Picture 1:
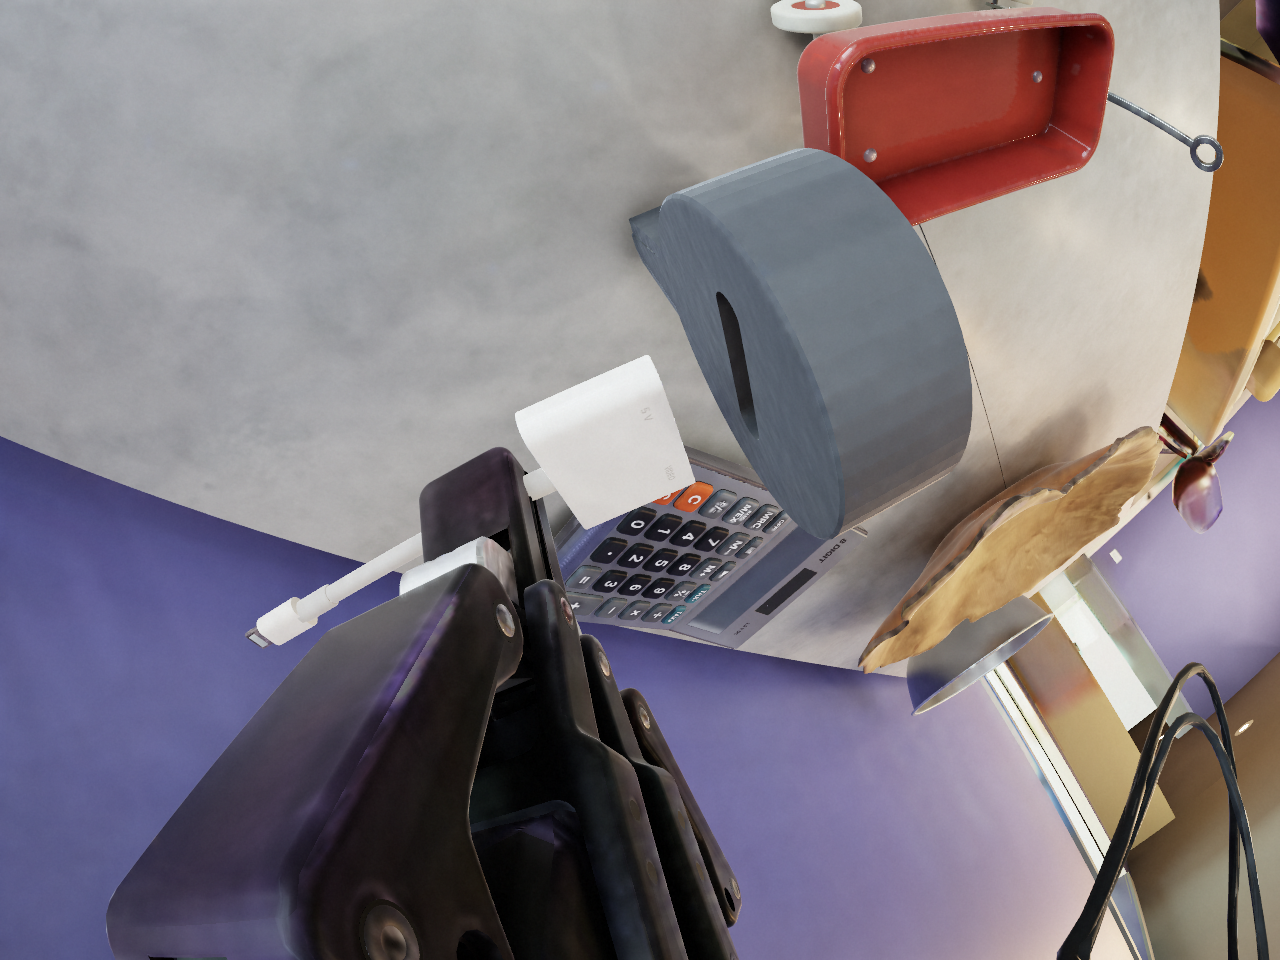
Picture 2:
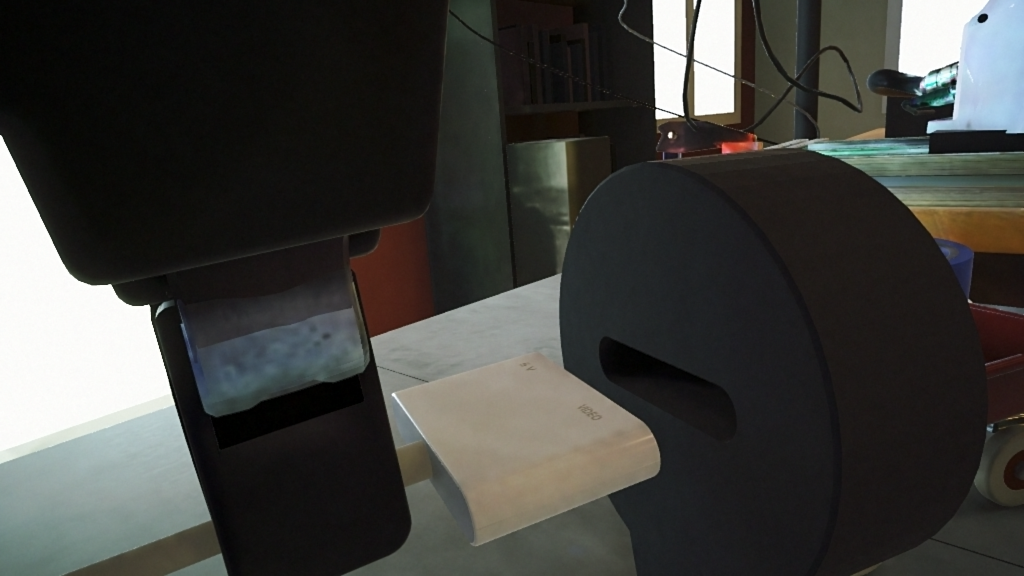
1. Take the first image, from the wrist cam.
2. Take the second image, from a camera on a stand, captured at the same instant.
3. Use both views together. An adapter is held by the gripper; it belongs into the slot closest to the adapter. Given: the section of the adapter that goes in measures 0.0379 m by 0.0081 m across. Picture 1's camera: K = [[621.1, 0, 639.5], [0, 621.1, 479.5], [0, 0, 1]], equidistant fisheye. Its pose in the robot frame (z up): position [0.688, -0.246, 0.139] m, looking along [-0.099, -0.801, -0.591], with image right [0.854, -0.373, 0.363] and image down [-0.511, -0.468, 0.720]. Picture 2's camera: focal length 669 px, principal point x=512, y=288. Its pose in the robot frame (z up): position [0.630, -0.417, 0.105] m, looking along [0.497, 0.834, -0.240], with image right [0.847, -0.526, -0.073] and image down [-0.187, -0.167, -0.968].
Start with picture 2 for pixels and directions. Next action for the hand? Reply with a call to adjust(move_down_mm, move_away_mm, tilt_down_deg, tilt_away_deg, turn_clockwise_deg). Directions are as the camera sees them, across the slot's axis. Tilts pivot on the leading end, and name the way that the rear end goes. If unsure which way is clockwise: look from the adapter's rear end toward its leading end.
adjust(-0.7, 4.4, -4, -1, -3)
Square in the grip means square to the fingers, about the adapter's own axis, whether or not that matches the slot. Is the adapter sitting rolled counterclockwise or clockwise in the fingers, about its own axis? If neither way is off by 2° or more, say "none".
clockwise
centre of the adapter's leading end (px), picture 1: x=674, y=424
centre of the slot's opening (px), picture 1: x=739, y=372
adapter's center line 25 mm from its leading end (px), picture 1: x=558, y=475
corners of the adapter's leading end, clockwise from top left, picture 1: x=644, y=346, x=660, y=376, x=698, y=488, x=685, y=460
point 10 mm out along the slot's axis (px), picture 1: x=694, y=393
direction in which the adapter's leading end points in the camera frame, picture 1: [0.92, -0.40, -0.03]
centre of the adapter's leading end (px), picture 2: x=586, y=405
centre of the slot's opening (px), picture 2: x=657, y=382
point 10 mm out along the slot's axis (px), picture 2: x=605, y=395
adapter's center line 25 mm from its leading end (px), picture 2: x=432, y=456
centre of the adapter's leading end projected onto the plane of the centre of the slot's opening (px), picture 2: x=672, y=383
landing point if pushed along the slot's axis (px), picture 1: x=745, y=390
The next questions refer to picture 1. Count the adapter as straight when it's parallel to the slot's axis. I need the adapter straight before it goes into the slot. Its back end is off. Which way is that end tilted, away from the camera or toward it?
Away from the camera.
